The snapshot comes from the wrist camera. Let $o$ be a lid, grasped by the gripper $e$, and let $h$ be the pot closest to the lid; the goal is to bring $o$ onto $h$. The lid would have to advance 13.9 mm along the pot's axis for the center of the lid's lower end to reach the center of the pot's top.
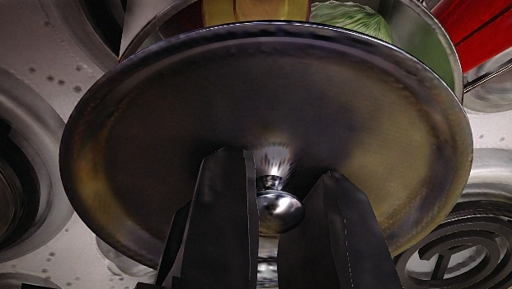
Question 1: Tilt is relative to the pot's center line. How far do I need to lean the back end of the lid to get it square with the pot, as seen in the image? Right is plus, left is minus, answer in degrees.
3°

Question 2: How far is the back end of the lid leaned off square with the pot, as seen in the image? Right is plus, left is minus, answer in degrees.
-3°

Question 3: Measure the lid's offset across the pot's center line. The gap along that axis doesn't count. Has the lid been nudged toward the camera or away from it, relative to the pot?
Toward it

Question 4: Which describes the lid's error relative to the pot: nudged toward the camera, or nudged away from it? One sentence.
It's nudged toward the camera.

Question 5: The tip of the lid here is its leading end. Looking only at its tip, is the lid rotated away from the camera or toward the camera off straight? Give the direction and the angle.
Toward the camera, 3°

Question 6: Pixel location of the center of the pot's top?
(288, 130)

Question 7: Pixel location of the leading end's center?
(268, 170)

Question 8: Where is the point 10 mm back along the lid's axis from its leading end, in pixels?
(270, 202)

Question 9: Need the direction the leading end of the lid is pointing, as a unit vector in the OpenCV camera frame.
[-0.05, -0.77, 0.63]

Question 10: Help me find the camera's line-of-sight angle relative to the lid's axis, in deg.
50

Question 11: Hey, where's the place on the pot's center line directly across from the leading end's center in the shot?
(294, 168)

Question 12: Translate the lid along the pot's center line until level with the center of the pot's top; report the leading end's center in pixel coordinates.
(263, 131)

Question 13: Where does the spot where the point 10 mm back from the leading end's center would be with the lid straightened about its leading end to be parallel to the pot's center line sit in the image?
(272, 200)
